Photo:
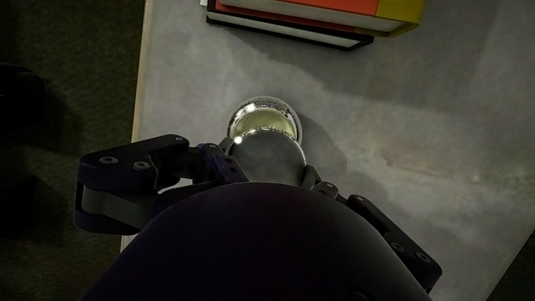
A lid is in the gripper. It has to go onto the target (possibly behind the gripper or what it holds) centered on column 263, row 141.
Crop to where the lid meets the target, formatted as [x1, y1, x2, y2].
[200, 80, 340, 220]
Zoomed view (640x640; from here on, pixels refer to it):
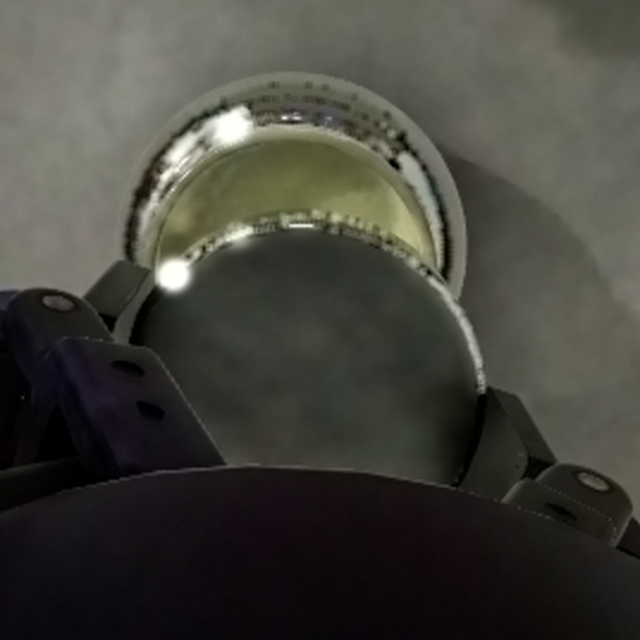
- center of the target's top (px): (290, 279)
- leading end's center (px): (301, 381)
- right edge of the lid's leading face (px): (475, 381)
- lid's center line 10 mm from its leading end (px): (301, 399)
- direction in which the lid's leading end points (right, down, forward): [0.00, -0.25, 0.97]
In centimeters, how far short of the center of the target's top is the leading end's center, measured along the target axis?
Unclear from nearly end-on: probably 1.5 to 3.6 cm. A side view would settle it.
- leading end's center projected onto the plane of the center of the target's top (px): (301, 338)
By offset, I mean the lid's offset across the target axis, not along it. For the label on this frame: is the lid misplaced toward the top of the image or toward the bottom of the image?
Bottom
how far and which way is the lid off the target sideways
2 mm right
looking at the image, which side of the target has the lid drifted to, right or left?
right
